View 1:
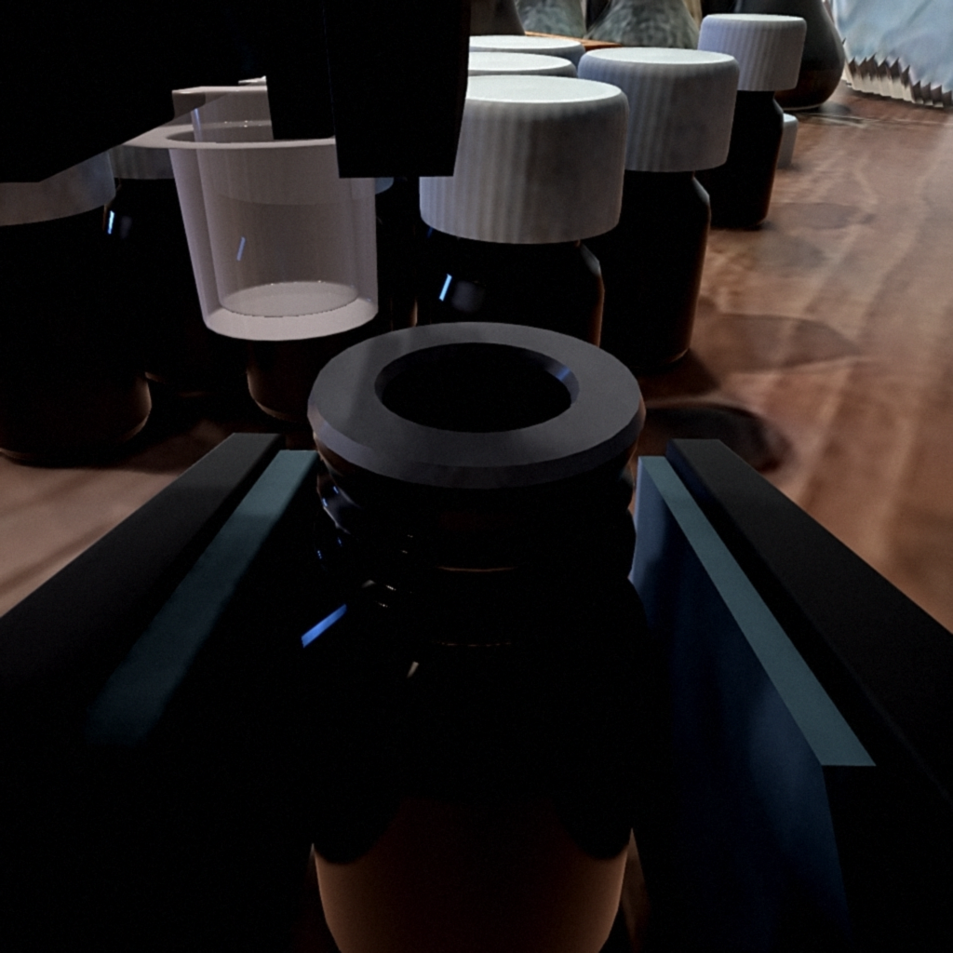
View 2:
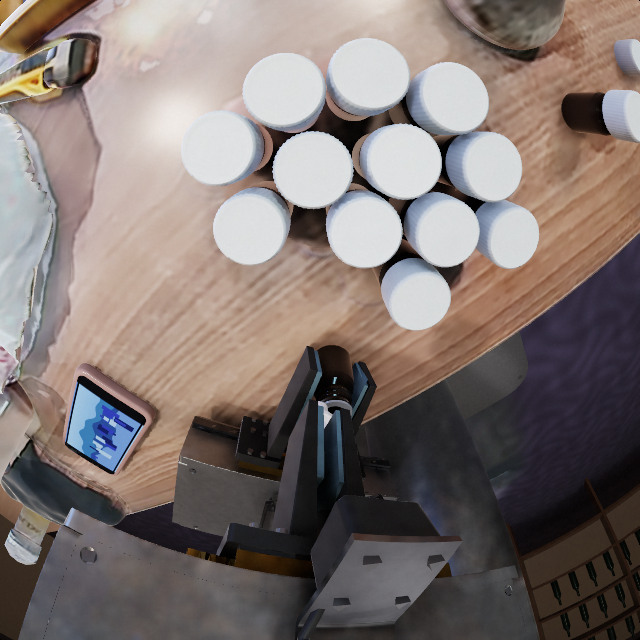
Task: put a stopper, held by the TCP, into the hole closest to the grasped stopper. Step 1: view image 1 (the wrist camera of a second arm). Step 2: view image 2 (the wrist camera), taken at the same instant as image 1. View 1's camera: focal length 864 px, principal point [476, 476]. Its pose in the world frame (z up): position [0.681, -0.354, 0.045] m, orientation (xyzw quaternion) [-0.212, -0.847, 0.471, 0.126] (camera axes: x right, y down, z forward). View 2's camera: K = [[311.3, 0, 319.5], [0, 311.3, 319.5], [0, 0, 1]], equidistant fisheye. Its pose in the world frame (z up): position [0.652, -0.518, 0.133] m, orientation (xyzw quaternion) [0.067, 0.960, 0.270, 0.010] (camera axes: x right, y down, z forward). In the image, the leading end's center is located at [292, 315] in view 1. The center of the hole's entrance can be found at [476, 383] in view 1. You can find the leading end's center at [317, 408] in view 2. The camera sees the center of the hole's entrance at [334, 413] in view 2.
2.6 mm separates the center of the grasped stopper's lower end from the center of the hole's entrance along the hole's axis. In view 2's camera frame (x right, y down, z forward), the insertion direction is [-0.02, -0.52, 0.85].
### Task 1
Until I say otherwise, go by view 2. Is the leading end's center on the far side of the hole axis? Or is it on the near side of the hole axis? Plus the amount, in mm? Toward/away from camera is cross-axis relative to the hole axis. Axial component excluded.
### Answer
Near side, 7 mm
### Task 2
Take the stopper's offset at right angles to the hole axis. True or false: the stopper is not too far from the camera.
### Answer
True
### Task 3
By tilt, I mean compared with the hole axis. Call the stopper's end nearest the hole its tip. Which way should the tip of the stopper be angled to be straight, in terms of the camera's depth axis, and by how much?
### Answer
Toward the camera, 5°
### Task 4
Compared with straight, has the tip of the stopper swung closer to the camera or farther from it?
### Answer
farther
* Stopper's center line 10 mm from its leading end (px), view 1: [272, 132]
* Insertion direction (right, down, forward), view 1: [-0.01, 0.85, 0.53]
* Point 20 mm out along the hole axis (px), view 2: [336, 444]
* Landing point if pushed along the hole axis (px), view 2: [317, 404]
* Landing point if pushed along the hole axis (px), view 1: [296, 356]
